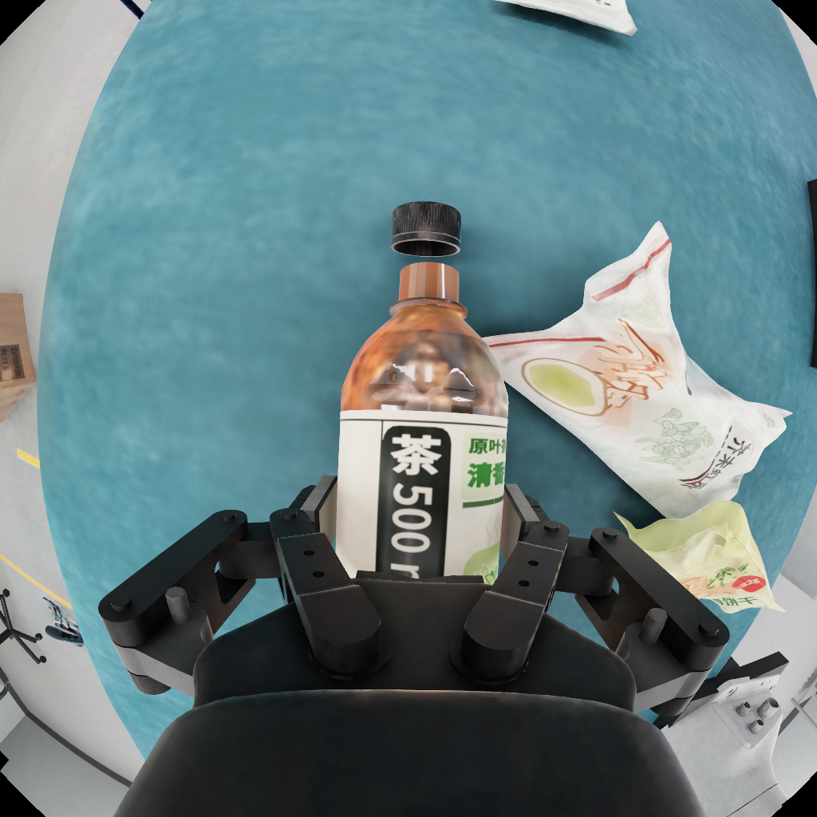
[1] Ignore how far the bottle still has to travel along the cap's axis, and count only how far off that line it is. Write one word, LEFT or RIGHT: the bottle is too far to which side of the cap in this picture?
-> RIGHT
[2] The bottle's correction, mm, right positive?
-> -2.2 mm
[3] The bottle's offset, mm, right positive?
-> 2.2 mm
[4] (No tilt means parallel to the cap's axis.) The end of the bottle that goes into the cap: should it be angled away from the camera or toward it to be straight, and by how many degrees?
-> Toward the camera, 14°
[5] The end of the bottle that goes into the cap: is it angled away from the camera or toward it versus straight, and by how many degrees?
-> Away from the camera, 14°
